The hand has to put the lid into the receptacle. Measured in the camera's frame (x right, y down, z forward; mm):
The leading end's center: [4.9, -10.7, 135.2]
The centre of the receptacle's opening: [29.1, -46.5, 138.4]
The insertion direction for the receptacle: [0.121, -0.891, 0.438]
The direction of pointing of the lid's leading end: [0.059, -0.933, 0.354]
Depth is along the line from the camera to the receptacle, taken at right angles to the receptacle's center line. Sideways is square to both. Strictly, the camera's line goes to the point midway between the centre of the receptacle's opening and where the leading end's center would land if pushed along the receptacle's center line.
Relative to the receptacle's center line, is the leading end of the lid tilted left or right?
Left

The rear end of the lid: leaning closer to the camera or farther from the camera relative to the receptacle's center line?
Farther

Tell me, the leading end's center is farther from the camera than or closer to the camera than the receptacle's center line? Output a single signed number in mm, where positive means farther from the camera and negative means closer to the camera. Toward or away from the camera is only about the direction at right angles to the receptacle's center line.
11.8

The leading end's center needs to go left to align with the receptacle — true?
No
